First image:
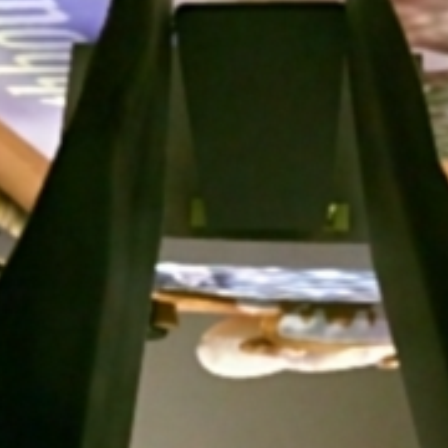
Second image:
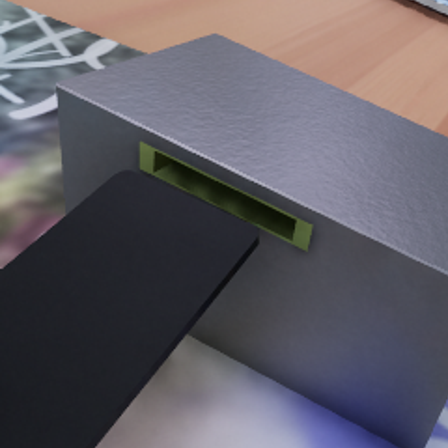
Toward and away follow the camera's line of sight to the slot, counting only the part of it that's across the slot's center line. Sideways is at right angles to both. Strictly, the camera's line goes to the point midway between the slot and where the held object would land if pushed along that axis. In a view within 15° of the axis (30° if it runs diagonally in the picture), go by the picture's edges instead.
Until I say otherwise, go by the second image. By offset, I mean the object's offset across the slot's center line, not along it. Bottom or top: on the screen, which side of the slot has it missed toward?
top

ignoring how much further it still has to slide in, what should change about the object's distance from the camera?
make it farther

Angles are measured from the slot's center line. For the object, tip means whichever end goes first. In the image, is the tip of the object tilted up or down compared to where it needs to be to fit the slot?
up

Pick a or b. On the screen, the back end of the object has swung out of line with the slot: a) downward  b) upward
a

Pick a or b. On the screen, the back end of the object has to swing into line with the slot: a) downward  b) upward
b

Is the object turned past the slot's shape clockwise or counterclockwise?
counterclockwise

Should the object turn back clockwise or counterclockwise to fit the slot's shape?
clockwise

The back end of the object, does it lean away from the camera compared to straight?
Yes

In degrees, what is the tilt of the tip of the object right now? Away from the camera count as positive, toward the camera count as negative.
-12°

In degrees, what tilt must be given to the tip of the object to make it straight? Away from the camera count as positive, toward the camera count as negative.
+12°
